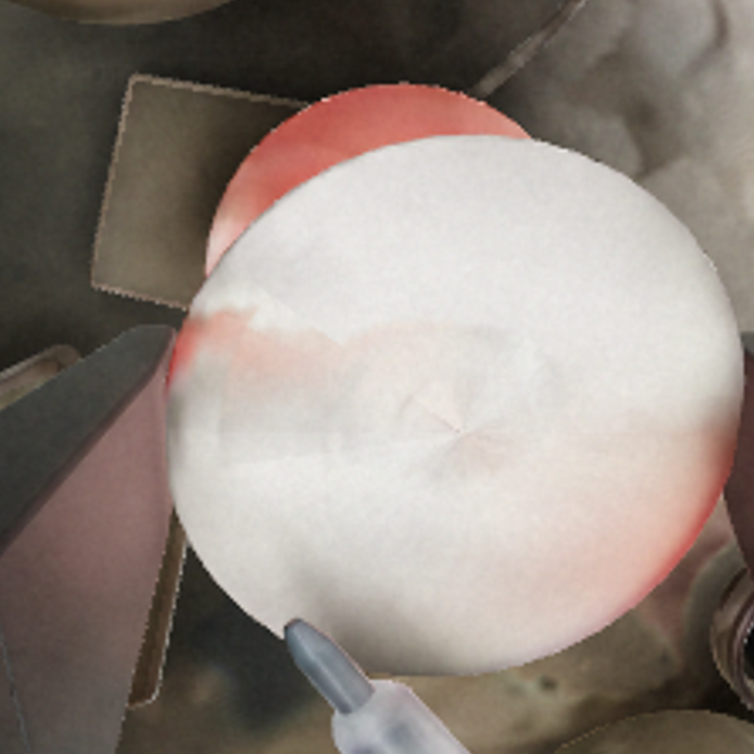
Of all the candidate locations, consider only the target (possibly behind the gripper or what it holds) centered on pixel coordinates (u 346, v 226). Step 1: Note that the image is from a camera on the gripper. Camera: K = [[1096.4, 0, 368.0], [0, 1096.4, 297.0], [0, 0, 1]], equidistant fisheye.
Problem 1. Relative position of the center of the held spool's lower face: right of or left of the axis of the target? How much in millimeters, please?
right, 7 mm
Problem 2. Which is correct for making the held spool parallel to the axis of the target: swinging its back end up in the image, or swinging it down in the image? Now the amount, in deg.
up, 5°
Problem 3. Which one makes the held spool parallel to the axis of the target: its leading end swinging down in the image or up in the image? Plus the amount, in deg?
down, 5°
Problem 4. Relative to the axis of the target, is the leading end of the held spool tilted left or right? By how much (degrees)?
right, 1°
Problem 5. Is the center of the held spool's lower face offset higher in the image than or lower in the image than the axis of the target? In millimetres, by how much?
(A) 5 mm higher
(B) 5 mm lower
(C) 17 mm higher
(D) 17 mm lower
B
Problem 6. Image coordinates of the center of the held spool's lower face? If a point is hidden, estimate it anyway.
[394, 268]
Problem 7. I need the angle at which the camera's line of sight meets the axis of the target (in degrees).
7°
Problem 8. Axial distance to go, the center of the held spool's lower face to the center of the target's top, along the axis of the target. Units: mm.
Unclear from nearly end-on: roughly 2 to 20 mm. A side view would help.
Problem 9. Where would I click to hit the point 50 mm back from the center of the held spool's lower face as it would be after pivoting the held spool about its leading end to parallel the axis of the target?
[442, 337]
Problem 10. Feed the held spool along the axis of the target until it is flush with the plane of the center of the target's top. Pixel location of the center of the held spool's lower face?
[388, 260]
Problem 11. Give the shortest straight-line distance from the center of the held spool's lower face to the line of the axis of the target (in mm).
9 mm
